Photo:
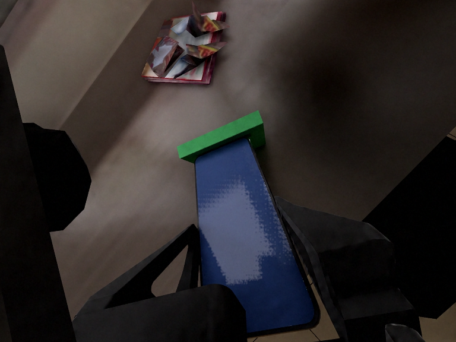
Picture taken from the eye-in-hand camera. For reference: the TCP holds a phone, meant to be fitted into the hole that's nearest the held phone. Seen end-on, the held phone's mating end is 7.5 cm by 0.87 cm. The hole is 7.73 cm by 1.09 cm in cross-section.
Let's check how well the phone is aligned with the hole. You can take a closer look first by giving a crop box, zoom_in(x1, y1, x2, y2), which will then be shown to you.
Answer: zoom_in(80, 62, 360, 342)
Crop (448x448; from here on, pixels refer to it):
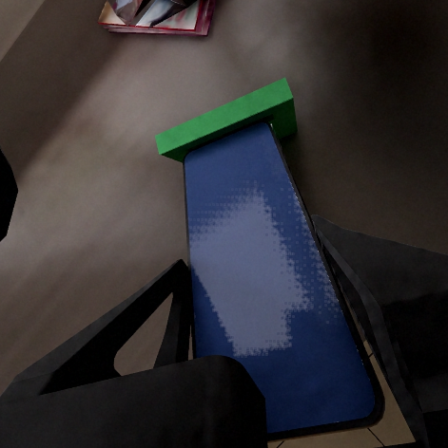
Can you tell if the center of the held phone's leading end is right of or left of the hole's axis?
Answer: left
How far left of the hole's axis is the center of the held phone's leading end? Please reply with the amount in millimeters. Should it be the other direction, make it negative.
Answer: +4
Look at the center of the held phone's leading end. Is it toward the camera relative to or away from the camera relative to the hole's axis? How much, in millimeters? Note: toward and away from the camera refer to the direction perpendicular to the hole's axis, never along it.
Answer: 0 mm
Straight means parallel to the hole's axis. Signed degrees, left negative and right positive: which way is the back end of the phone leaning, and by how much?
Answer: -3.4°
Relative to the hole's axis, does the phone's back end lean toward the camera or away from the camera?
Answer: toward
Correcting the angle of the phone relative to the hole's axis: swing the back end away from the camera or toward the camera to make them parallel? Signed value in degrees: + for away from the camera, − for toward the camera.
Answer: +24.3
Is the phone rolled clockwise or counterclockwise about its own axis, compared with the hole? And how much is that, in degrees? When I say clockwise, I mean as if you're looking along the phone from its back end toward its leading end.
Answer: clockwise, 1.4°
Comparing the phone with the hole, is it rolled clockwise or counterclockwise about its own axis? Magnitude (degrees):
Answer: clockwise, 1.4°
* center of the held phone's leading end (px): [225, 138]
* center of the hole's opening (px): [229, 134]
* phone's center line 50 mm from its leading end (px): [236, 190]
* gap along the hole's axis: 2 mm
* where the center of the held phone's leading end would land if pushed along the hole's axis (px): [224, 136]
